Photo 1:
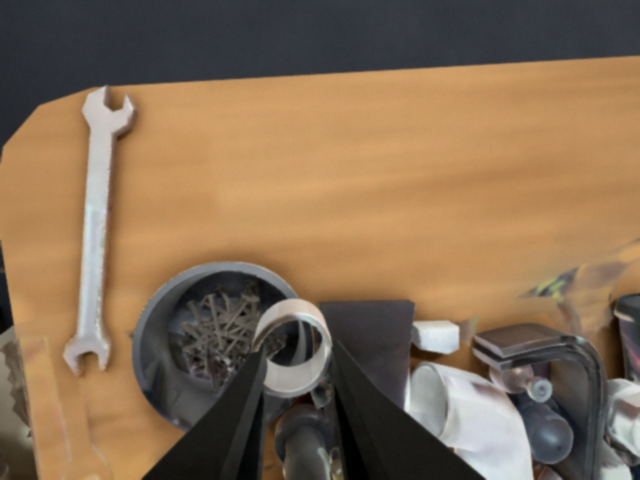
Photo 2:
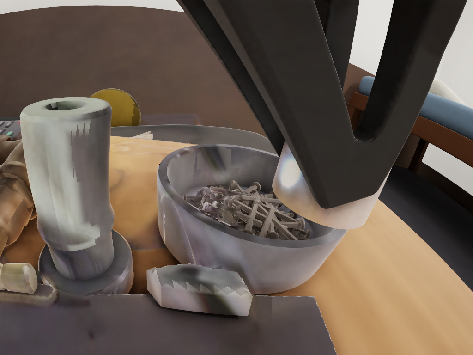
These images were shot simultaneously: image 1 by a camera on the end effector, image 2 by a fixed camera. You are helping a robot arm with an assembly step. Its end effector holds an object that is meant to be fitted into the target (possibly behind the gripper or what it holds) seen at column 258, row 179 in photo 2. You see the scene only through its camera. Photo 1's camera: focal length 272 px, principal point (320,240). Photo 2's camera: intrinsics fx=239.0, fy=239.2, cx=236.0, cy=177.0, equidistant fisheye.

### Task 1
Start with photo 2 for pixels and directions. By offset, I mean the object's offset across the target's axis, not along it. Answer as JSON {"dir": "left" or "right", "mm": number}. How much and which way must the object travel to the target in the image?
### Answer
{"dir": "left", "mm": 21.6}
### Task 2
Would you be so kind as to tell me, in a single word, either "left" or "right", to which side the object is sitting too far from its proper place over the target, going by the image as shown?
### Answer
right
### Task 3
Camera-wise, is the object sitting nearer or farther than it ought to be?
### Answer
nearer
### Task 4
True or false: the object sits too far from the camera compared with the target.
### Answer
False
